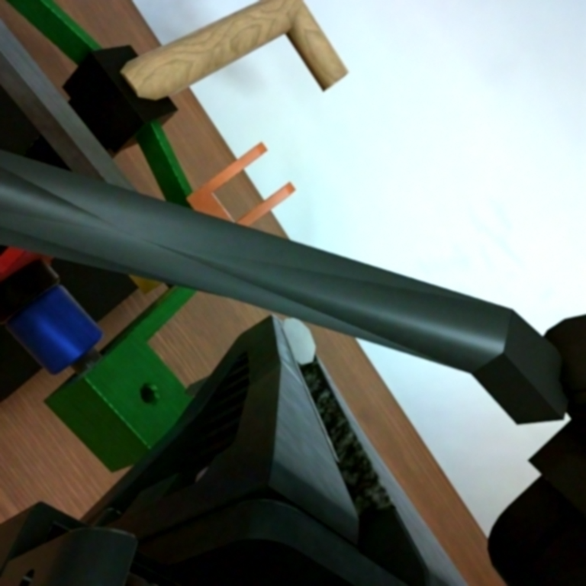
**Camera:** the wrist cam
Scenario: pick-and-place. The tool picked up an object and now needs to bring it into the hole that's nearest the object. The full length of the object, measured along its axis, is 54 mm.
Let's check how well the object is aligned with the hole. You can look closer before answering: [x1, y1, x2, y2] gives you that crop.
[120, 360, 220, 460]
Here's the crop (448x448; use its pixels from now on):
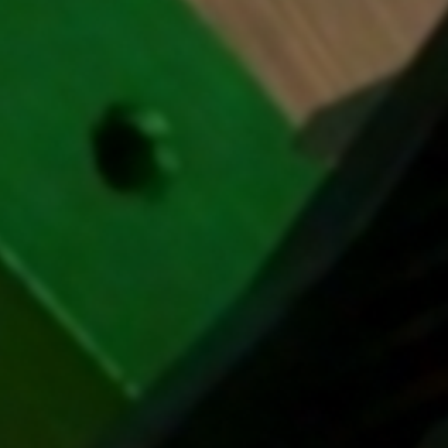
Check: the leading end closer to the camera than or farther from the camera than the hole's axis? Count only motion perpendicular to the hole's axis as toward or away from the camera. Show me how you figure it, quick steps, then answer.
Leading end at [297, 148], hole at [134, 152]
Gap along the axis ≈ 8.1 mm
Pushed straight in, it lands at [233, 178]
Its miss has a component of 80.5 px farther from the camera
Scale that way ≈ 10.31 px/mm
Offset = 80.5 / 10.31 = 7.8 mm
Final answer: Farther
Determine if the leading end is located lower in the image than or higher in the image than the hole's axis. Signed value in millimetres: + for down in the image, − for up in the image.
5.2
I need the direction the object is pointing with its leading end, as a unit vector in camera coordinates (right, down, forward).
[-0.73, 0.40, 0.56]
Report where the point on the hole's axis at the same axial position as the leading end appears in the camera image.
[197, 121]
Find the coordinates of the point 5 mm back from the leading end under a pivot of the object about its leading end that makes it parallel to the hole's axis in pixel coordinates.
[337, 130]
